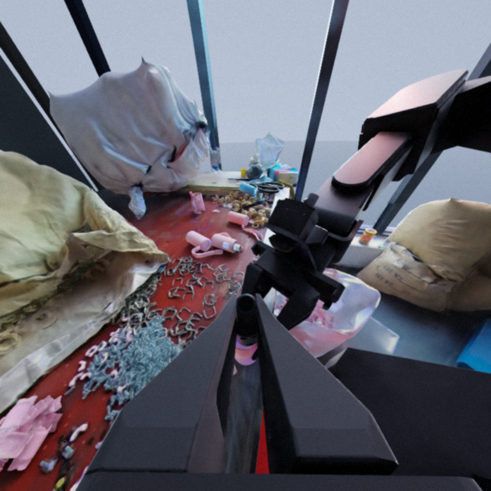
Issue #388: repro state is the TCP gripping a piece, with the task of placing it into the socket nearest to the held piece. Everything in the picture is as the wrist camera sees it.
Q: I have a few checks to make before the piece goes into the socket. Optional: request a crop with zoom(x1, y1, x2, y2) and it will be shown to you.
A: zoom(200, 270, 300, 370)
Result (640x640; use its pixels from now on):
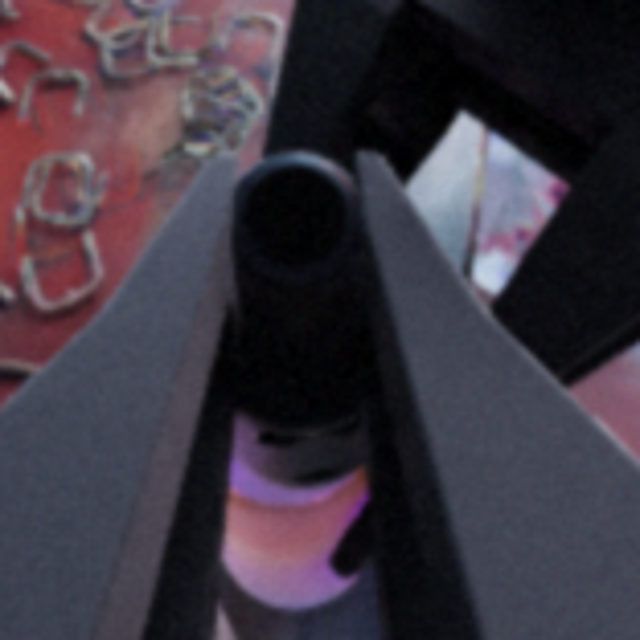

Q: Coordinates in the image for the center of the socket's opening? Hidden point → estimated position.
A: (285, 392)

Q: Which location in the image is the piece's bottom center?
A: (301, 375)

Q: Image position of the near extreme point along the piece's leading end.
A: (310, 491)

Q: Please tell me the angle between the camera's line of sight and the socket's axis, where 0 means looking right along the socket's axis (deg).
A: 18.6°

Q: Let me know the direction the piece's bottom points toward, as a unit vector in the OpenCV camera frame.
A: [0.02, 0.72, 0.70]

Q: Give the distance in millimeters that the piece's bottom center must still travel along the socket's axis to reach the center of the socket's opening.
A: 8.4 mm

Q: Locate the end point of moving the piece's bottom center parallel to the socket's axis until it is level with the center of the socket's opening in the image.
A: (303, 396)

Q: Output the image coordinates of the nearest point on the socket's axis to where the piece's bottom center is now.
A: (284, 370)

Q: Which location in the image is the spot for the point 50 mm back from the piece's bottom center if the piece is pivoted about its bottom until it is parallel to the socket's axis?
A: (293, 196)

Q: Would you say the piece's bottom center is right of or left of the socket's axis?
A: Right

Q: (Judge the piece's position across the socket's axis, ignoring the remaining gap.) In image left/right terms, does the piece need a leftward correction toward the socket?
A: Yes

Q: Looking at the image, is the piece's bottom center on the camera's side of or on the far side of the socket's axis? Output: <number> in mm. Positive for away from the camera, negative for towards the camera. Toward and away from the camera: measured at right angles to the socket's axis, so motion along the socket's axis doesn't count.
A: -0.8

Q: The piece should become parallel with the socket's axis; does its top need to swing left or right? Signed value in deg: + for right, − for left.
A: 0.0

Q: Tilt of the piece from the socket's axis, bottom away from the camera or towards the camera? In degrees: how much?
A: Away, 3.7°

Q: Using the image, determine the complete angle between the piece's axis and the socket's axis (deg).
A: 3.7°
